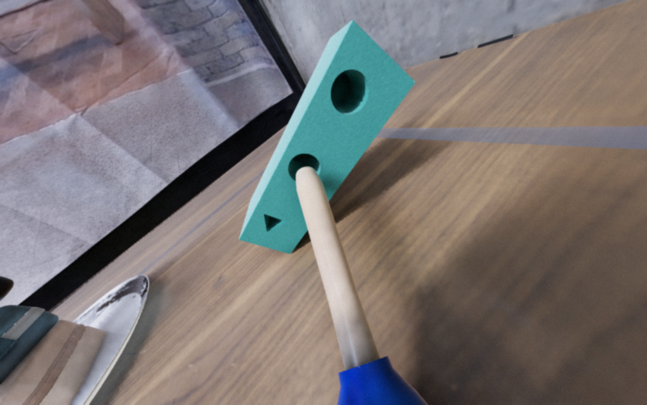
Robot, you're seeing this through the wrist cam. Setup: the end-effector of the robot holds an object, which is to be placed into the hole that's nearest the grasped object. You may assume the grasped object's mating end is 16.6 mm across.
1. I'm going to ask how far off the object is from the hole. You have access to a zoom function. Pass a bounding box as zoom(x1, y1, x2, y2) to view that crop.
zoom(250, 130, 370, 250)
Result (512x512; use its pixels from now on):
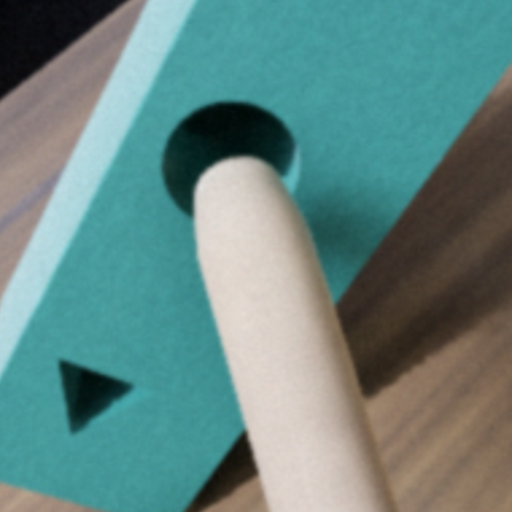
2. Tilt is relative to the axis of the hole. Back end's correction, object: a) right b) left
b
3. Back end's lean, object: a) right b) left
a
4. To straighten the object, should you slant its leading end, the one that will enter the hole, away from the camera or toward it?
away
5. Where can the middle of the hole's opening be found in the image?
(231, 168)
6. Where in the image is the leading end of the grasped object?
(236, 184)
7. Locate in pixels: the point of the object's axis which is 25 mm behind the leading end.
(270, 297)
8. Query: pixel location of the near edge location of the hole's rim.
(221, 101)
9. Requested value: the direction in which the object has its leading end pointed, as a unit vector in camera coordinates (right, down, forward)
[-0.25, -0.72, 0.64]
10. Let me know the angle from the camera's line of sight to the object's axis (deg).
40
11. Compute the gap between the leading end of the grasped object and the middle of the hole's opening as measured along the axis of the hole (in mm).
6
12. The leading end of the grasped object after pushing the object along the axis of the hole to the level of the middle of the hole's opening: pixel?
(233, 168)
